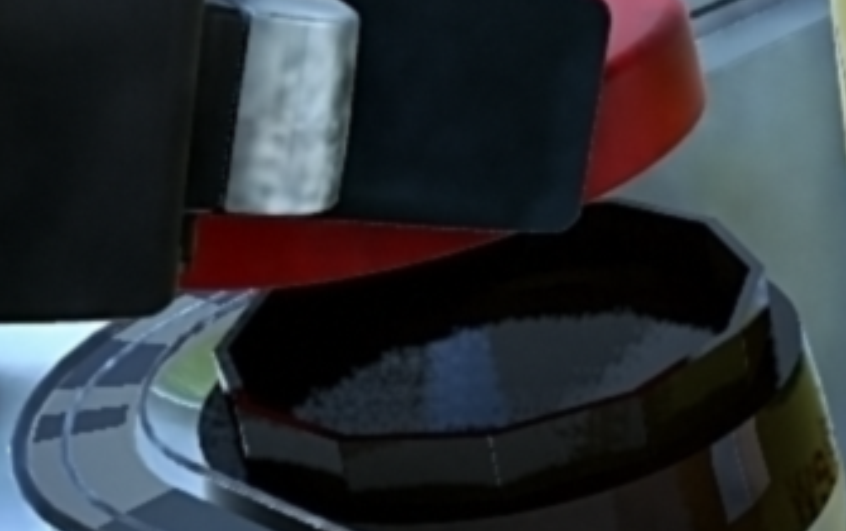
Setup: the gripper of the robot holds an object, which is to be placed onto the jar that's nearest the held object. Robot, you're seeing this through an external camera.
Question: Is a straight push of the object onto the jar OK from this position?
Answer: Not yet. Swing the object's top 4° to the right and 4° nearer to the camera, pivoting on its bottom. Move the object 6 mm to the right and 2 mm nearer to the camera. Then push it straight on.
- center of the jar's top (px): [488, 305]
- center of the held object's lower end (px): [397, 161]
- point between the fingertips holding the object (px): [475, 50]
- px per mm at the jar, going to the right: 9.7
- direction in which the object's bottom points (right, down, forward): [0.20, 0.90, 0.39]
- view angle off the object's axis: 73°
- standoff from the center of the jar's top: 17 mm
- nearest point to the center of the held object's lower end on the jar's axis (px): [460, 155]
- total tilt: 5°
